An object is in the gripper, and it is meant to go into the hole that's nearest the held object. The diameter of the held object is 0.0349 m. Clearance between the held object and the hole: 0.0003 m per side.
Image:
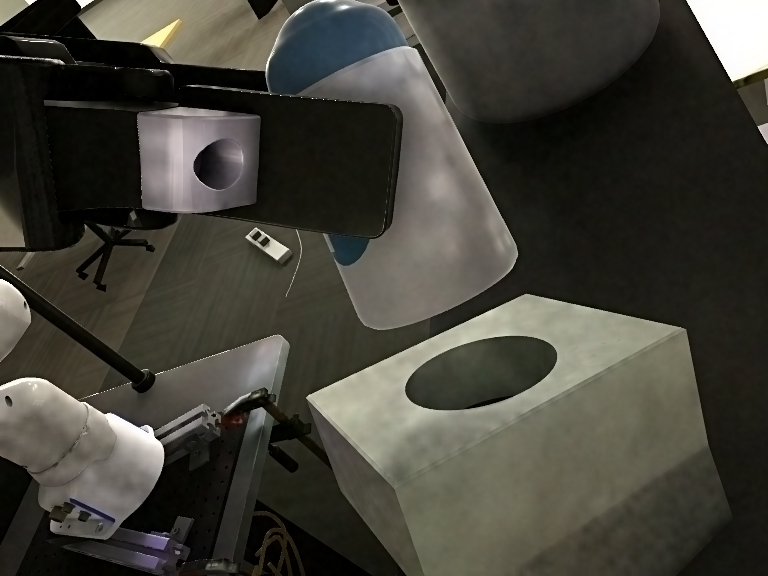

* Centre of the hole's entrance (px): [479, 369]
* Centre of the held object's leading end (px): [441, 293]
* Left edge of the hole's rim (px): [405, 390]
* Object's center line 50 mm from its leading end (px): [333, 61]
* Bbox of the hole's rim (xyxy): [405, 335, 557, 410]
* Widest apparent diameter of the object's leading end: 168 px
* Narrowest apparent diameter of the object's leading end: 38 px
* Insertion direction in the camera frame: [0.30, 0.92, 0.25]
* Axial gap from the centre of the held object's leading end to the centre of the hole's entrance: 23 mm
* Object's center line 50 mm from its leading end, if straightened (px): [367, 44]
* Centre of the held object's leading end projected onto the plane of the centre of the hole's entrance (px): [471, 393]
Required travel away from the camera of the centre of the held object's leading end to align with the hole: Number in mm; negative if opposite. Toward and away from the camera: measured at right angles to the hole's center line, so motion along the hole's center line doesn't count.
11
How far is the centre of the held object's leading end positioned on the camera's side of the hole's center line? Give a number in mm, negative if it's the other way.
11
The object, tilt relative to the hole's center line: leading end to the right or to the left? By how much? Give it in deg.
Right, 8°
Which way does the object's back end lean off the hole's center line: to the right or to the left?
Left
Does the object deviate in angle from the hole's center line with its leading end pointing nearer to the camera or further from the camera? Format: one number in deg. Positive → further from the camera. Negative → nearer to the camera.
-4
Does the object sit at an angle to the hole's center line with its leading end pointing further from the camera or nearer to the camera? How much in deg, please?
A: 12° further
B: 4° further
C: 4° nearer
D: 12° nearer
C
